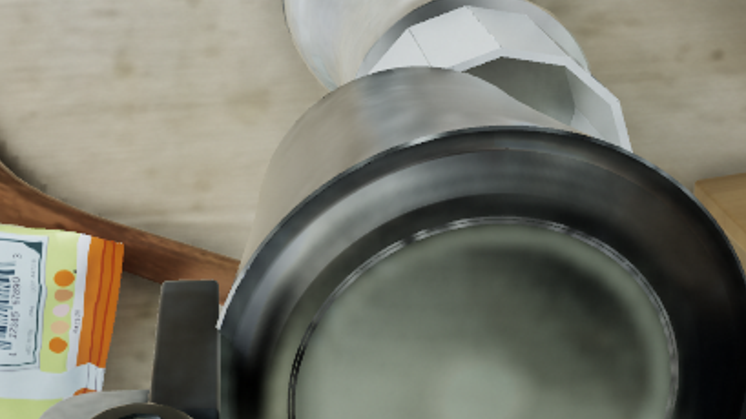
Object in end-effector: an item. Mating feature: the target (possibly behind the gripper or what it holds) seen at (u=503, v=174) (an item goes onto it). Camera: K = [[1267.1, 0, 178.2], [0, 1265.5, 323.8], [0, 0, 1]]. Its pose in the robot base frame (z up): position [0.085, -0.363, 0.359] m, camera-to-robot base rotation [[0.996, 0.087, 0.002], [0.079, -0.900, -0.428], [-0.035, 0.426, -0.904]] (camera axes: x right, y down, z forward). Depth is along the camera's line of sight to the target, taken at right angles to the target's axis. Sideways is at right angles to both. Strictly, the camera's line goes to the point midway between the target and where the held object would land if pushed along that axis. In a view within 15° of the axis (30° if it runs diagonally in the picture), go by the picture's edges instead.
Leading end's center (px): [406, 214]
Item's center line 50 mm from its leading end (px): [466, 355]
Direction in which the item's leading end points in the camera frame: [0.01, -0.43, 0.90]
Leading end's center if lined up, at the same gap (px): [518, 199]
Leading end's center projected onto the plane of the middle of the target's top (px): [397, 189]
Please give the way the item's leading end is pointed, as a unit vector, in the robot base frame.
[-0.02, 0.00, -1.00]
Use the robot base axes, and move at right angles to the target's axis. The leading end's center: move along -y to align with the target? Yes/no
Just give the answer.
No
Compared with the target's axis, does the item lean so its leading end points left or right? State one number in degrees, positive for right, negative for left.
-1
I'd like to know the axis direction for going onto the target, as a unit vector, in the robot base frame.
[0.00, 0.00, -1.00]
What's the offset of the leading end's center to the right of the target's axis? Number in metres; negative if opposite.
-0.0167
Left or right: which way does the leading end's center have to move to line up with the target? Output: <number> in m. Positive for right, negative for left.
0.0167
